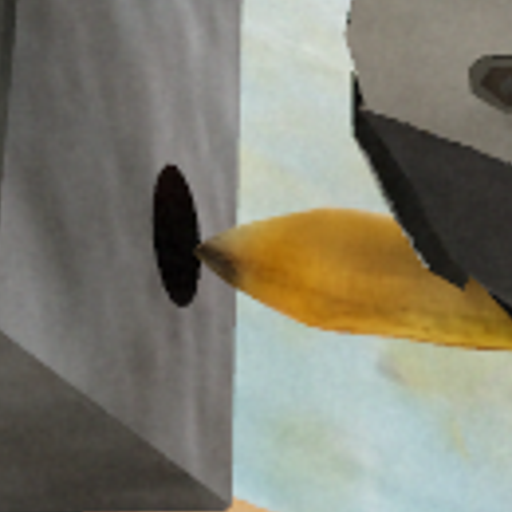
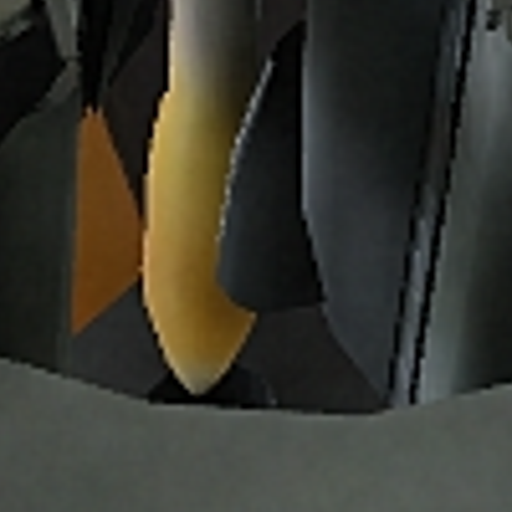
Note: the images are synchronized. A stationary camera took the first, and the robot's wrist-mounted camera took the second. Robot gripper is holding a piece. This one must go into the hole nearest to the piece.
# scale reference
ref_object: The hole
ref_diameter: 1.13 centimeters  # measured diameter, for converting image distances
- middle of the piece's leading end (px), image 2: [197, 395]
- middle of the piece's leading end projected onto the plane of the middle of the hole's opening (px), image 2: [198, 402]
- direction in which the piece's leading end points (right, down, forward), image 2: [-0.06, 0.83, 0.55]
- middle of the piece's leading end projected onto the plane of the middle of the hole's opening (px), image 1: [183, 250]
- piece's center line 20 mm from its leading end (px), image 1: [437, 285]
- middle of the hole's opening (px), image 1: [177, 235]

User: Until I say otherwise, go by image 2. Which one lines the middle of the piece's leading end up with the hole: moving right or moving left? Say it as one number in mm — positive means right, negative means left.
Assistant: 0

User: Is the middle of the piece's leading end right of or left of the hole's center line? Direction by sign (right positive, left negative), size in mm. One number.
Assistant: 0
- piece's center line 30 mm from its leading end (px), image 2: [213, 94]
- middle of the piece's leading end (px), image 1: [193, 249]
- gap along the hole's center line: 1 mm

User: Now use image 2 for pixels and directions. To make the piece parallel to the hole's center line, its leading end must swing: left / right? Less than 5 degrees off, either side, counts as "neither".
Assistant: right

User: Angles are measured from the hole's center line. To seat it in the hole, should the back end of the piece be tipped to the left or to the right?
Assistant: left

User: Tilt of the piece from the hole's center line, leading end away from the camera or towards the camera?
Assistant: towards

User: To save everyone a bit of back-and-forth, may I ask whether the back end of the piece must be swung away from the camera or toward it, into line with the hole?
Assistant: Toward
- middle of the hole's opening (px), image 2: [207, 416]
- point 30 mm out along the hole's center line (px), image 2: [148, 158]

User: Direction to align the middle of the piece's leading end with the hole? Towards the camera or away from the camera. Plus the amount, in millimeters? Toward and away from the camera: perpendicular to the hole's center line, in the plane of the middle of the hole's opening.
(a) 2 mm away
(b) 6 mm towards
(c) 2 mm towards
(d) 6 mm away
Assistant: c

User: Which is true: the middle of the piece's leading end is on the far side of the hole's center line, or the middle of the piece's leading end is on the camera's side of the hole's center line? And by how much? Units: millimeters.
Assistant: far side, 2 mm
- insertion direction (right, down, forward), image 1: [-0.91, 0.13, 0.39]
